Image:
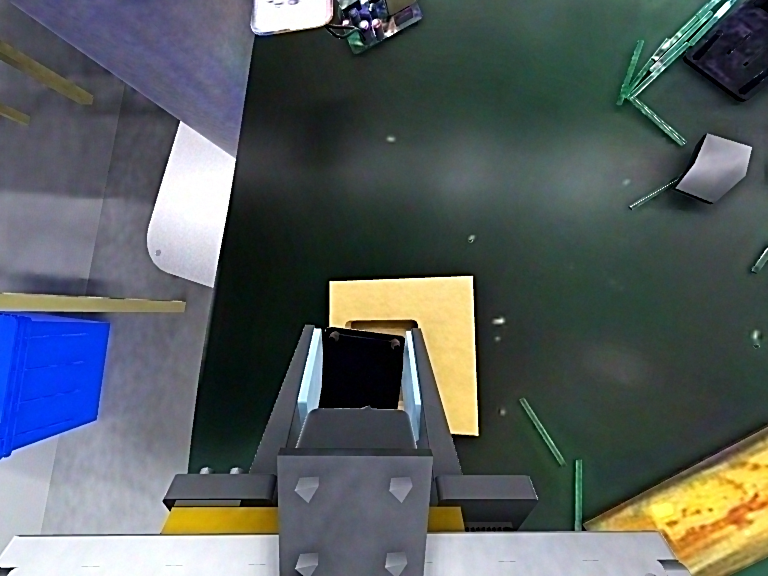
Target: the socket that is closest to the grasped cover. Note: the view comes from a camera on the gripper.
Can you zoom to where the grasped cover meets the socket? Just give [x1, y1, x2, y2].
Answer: [290, 270, 480, 460]
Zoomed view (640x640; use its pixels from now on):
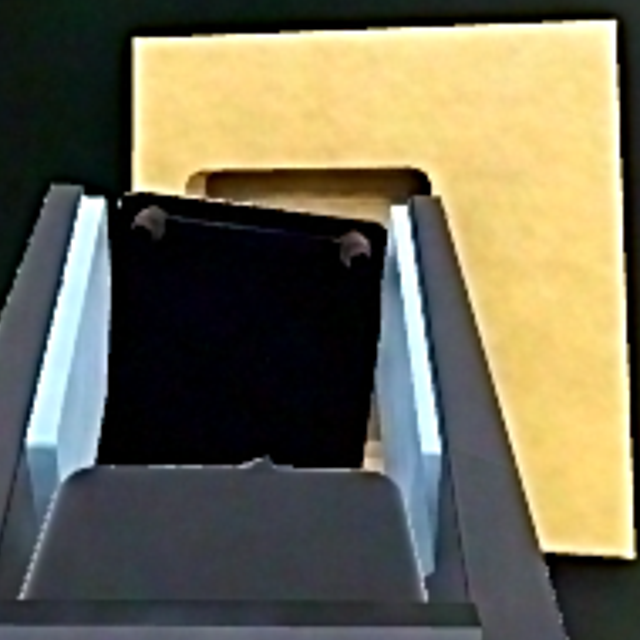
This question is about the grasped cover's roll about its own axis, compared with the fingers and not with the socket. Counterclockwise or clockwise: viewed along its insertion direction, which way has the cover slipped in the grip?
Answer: It has slipped clockwise in the grip.
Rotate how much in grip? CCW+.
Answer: +6°
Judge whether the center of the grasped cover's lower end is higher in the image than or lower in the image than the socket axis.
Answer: Lower
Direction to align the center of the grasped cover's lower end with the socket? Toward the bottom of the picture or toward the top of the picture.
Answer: Up
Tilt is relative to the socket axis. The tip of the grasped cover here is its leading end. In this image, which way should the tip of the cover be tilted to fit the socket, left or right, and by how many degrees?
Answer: Right, 15 degrees
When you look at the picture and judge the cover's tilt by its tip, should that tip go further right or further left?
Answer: The tip should go further right.
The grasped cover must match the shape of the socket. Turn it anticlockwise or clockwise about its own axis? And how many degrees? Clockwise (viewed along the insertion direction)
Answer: Anticlockwise, 9°
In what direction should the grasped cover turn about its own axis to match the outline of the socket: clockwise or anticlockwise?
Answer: Anticlockwise
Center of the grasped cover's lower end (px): (236, 357)
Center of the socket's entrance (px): (306, 310)
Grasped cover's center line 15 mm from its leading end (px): (232, 387)
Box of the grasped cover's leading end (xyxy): [75, 185, 395, 529]
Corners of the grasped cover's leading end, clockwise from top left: (119, 185), (395, 222), (353, 529), (75, 494)
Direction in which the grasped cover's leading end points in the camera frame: [-0.04, 0.02, 1.00]
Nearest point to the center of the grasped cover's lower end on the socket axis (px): (263, 337)
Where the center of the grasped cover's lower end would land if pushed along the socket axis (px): (283, 327)
